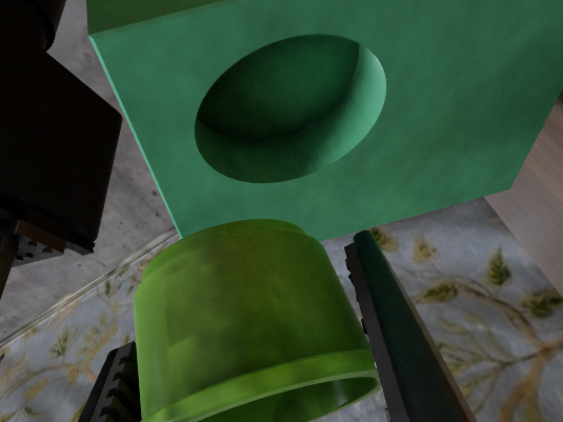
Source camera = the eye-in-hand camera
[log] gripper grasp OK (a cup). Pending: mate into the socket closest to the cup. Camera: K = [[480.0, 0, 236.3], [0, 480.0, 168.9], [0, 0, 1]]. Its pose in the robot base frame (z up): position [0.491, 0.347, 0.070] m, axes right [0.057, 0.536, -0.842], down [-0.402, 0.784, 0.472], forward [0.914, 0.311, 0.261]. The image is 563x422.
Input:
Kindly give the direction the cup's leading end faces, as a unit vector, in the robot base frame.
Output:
[0.82, -0.57, -0.01]

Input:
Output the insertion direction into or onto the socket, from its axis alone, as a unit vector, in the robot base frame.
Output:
[0.86, -0.51, 0.00]

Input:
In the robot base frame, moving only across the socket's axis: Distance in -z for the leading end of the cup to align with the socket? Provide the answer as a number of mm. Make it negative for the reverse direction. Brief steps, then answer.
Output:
Move right ≈ 24.4 mm, along [0.15, 0.25, -0.96]
Move away from the camera ≈ -8.7 mm, along [0.49, 0.82, 0.29]
z: 24.4 × -0.96 + -8.7 × 0.29 = -25.9 mm
Final answer: 25.9

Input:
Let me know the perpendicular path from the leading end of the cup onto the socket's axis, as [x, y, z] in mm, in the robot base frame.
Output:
[-0.6, -1.0, -25.9]

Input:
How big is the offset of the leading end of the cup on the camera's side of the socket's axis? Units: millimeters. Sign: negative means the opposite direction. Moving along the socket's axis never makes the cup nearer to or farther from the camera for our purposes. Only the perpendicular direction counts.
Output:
-8.7
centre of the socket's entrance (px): (291, 119)
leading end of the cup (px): (227, 264)
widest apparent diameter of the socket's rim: 201 px
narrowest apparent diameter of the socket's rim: 135 px
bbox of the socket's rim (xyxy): [194, 34, 386, 183]
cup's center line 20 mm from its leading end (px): (251, 356)
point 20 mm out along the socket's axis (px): (319, 183)
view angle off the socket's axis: 48°
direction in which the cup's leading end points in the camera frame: [-0.25, -0.78, 0.57]
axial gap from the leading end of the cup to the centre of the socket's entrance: 26.8 mm
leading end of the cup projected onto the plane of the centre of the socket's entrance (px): (205, 173)
